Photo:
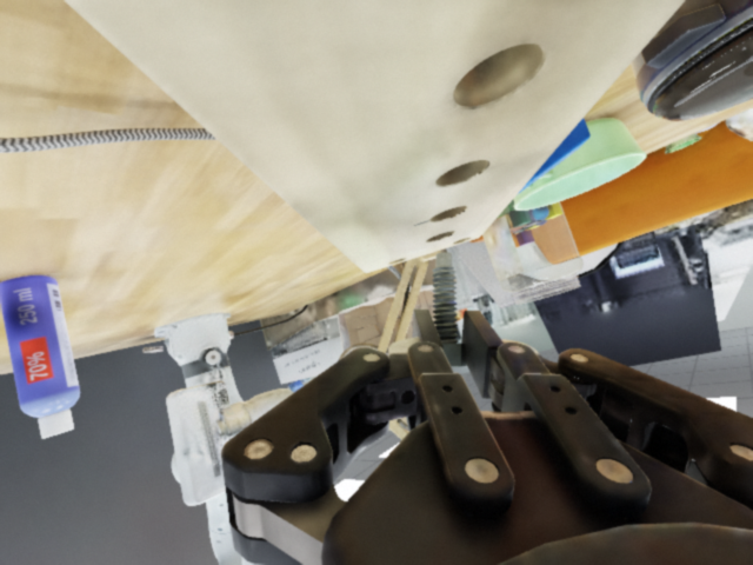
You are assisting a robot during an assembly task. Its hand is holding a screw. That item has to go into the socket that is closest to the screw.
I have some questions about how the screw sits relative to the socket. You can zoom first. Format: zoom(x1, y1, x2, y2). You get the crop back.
zoom(390, 200, 530, 340)
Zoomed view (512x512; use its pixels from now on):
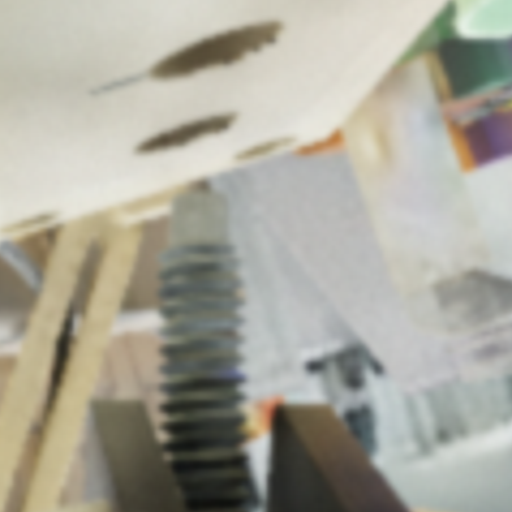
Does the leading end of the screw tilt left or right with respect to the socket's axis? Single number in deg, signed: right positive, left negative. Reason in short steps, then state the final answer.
Leading end at (199, 196)
30 mm back along its center line: (204, 431)
If it were straight, that would be at (273, 421)
The difference has a component of 67.8 px left
At about 8.12 px/mm, that's 67.8 / 8.12 = 8.3 mm
Its tail end leans asin(8.3 / 30) = 16° that way, so its leading end points right
So: 16
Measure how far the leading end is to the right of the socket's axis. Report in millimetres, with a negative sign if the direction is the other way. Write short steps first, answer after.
Leading end at (199, 196), socket at (186, 134)
Gap along the axis ≈ 8.1 mm
Pushed straight in, it lands at (179, 136)
Its miss has a component of 7.1 px left
Scale that way ≈ 7.93 px/mm
Offset = 7.1 / 7.93 = 0.9 mm
So: -0.9
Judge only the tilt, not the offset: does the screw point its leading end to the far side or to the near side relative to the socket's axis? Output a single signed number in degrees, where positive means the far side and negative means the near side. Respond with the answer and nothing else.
7
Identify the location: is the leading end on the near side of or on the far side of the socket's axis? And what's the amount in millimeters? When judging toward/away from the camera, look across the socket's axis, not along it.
Can't tell exactly from this view: probably between 9.0 mm to the near side and 5.0 mm to the far side. A closer look or another angle would help.
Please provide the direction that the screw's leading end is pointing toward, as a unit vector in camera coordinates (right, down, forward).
[0.01, -0.99, 0.17]
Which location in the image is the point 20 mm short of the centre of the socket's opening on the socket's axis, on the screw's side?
(235, 282)
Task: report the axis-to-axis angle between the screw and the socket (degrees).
18 degrees
